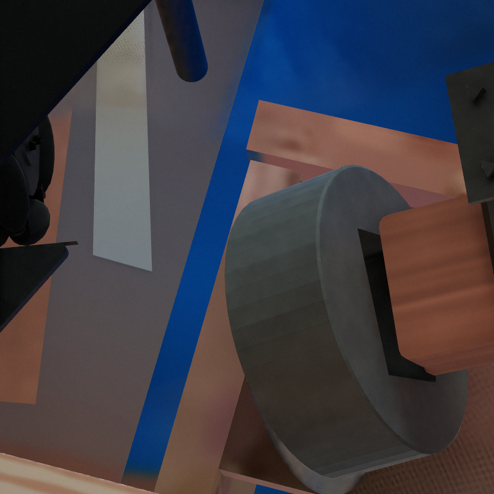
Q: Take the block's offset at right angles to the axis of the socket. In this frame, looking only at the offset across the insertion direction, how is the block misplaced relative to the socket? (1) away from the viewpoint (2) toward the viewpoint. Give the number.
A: 2
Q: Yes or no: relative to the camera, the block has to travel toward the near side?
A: No
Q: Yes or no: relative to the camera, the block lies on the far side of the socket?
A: No
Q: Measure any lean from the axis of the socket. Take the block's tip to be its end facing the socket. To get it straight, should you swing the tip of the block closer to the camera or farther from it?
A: farther
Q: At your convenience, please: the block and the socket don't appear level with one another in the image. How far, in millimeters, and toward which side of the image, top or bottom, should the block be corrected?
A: Toward the bottom, 1.5 mm
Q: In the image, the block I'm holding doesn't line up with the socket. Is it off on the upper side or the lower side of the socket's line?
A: upper
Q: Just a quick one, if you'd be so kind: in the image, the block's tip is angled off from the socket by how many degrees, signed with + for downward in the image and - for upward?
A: -4°
